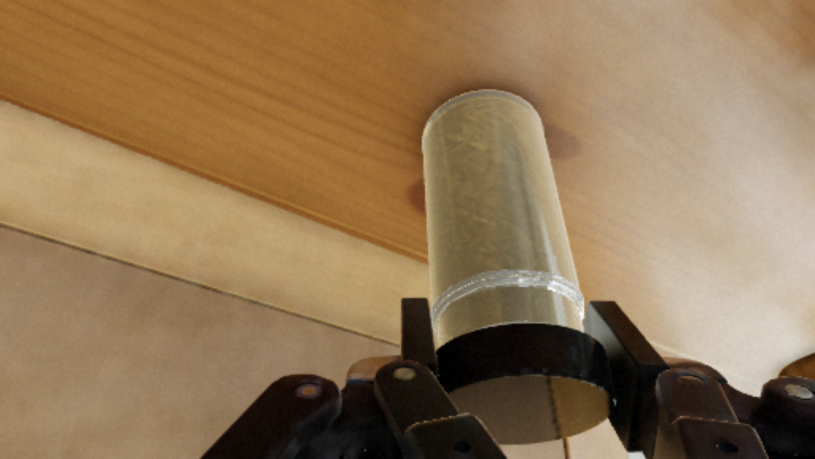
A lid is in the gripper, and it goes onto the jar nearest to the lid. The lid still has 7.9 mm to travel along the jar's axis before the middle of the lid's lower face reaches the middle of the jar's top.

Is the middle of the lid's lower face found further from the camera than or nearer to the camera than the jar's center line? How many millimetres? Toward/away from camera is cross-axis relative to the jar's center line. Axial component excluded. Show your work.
Leading end at (515, 366), jar at (512, 358)
Gap along the axis ≈ 7.9 mm
Pushed straight on, it lands at (511, 338)
Its miss has a component of 19.2 px nearer to the camera
Scale that way ≈ 1.72 px/mm
Offset = 19.2 / 1.72 = 11.2 mm
Final answer: 11.2 mm nearer
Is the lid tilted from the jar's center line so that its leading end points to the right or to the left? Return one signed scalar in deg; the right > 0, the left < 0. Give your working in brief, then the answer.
Leading end at (515, 366)
10 mm back along its center line: (519, 404)
If it were straight, that would be at (520, 404)
The difference has a component of 0.9 px to the left
At about 4.16 px/mm, that's 0.9 / 4.16 = 0.2 mm
Its tail end leans asin(0.2 / 10) = 1° that way, so its leading end points to the right
Final answer: 1
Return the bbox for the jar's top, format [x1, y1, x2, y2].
[439, 321, 587, 388]
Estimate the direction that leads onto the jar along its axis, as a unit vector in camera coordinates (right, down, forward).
[-0.02, -0.78, 0.62]
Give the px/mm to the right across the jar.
3.7
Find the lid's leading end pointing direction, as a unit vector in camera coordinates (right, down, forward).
[0.00, -0.79, 0.62]
